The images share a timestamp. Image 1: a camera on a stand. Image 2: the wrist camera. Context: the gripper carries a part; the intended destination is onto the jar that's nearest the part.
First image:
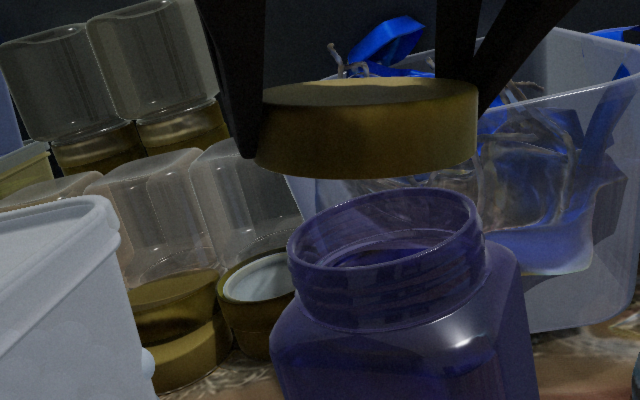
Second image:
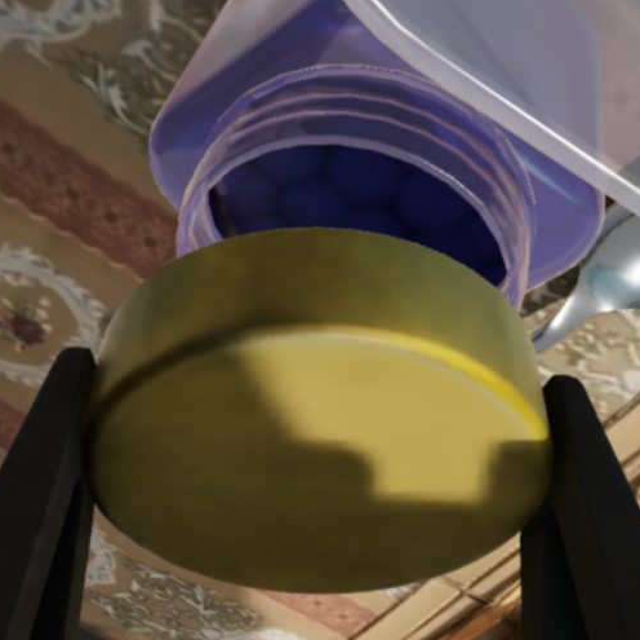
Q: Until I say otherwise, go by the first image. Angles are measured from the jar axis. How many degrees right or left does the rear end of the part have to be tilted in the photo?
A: 11° left.
